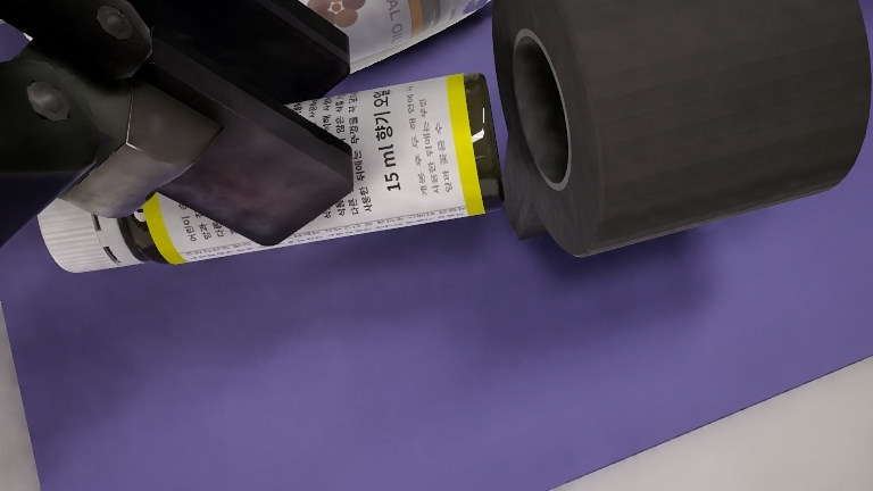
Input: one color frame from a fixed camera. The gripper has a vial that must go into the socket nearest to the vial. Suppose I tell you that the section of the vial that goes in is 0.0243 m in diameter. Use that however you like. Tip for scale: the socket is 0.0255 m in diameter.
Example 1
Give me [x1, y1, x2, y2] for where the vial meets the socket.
[290, 0, 600, 310]
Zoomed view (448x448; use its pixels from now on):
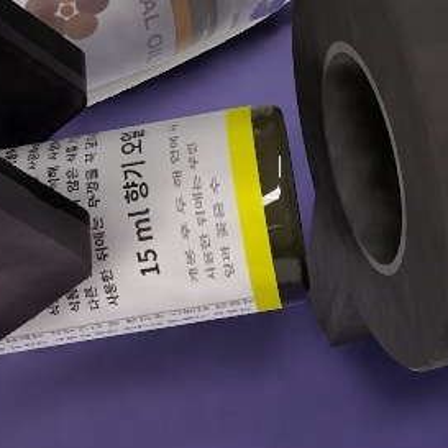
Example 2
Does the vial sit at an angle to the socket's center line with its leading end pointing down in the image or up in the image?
down
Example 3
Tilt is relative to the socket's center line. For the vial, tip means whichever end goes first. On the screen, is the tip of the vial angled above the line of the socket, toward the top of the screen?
No
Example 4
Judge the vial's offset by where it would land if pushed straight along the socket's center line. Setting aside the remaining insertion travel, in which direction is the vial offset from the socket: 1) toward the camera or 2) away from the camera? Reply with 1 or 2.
2
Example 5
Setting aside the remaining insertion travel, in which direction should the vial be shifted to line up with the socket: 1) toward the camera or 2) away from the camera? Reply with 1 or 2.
1
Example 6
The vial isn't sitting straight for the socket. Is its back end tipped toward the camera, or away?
Away
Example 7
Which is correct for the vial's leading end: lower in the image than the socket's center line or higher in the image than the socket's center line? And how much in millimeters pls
lower, 3.0 mm
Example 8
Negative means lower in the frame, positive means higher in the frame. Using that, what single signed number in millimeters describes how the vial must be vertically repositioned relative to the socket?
+3.0 mm
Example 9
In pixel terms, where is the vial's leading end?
[297, 202]
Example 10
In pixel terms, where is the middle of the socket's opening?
[361, 159]
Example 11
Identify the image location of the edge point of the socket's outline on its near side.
[393, 151]
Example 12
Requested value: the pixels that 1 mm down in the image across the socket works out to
8.6
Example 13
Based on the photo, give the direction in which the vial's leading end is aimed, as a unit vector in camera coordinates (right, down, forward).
[0.98, -0.15, -0.08]
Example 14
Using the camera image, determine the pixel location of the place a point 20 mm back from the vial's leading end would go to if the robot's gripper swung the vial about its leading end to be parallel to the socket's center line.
[133, 242]
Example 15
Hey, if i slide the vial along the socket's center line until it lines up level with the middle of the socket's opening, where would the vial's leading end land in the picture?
[362, 186]
